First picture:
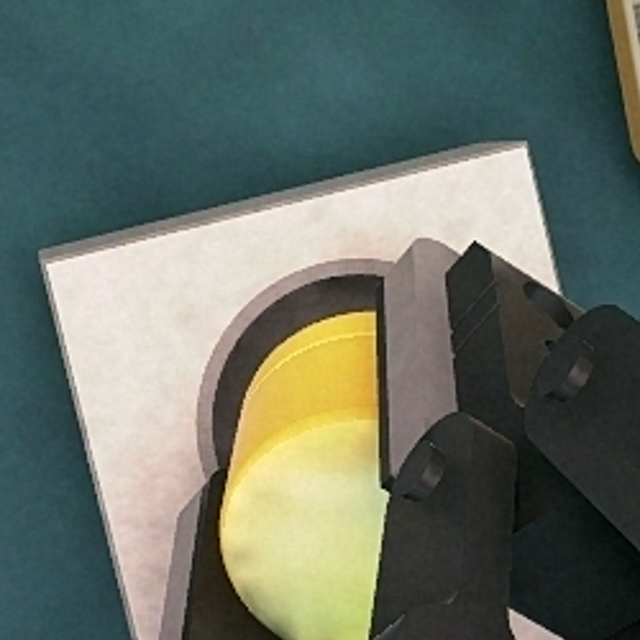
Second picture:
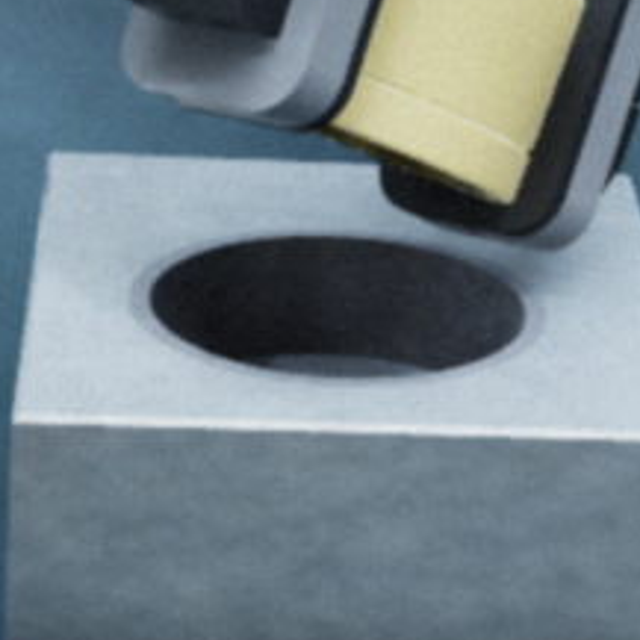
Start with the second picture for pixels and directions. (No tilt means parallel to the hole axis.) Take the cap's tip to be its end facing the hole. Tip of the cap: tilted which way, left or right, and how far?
18.6° to the left
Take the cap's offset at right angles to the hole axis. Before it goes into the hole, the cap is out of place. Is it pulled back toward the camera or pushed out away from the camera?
Pulled back
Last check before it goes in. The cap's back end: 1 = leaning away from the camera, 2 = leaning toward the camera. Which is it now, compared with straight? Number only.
1
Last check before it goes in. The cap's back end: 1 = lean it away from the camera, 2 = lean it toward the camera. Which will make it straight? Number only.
2
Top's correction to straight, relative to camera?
22.0° toward the camera.
